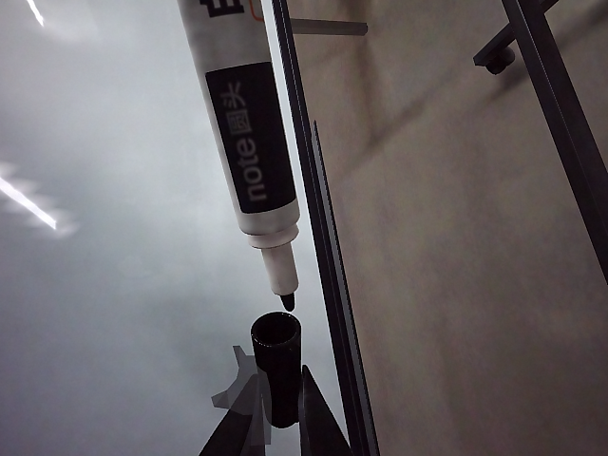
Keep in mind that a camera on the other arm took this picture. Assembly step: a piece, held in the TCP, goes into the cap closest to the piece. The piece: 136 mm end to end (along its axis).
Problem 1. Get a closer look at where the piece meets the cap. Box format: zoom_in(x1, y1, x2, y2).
zoom_in(210, 210, 400, 400)
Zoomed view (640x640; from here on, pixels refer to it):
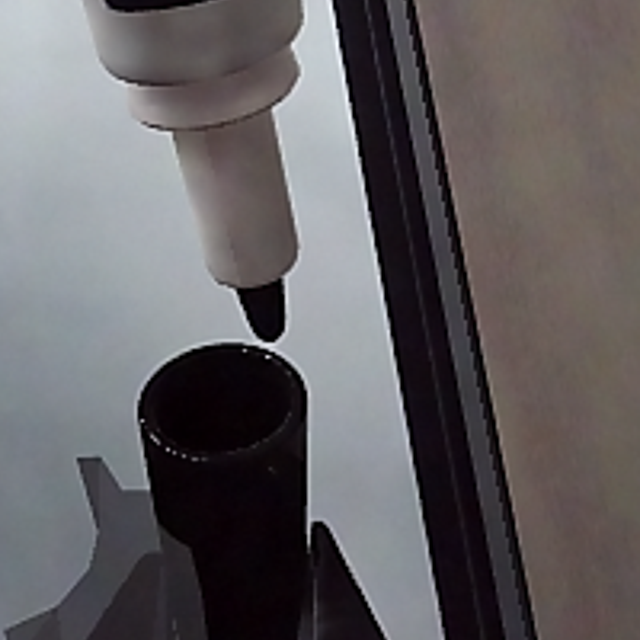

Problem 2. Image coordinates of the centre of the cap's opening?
(222, 397)

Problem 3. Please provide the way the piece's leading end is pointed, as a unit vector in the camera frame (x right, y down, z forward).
[0.17, 0.90, 0.40]

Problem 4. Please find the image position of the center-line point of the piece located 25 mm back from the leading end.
(207, 59)

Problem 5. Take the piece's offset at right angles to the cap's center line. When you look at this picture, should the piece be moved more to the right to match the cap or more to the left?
left

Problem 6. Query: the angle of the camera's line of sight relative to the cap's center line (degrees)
47°

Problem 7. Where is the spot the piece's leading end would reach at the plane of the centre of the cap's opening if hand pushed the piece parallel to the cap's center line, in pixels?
(275, 406)

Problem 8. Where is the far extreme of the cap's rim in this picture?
(221, 350)

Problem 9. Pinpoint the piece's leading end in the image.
(272, 339)

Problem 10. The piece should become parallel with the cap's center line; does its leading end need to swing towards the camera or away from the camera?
away

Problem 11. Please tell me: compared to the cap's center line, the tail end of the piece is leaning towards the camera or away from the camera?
away

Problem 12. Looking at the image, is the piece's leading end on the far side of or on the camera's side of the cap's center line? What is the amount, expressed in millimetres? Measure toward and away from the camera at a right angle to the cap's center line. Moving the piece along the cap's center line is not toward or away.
camera's side, 1.6 mm

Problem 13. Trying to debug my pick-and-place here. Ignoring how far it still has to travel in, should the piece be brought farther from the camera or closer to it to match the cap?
Farther

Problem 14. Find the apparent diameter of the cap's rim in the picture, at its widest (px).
140 px

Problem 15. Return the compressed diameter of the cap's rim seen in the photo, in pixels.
98 px

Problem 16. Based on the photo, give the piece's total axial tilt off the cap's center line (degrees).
9°
